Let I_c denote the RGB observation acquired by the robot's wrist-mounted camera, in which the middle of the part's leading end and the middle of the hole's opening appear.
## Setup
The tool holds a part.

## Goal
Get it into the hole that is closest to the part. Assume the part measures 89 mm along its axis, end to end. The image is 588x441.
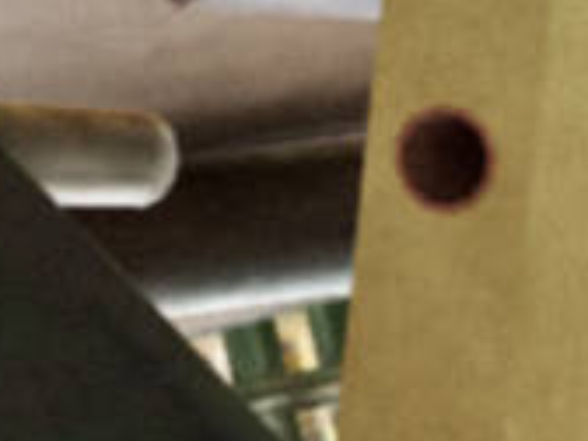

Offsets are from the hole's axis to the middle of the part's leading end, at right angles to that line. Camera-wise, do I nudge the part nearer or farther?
farther

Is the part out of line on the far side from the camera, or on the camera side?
On the camera side, 2 mm.
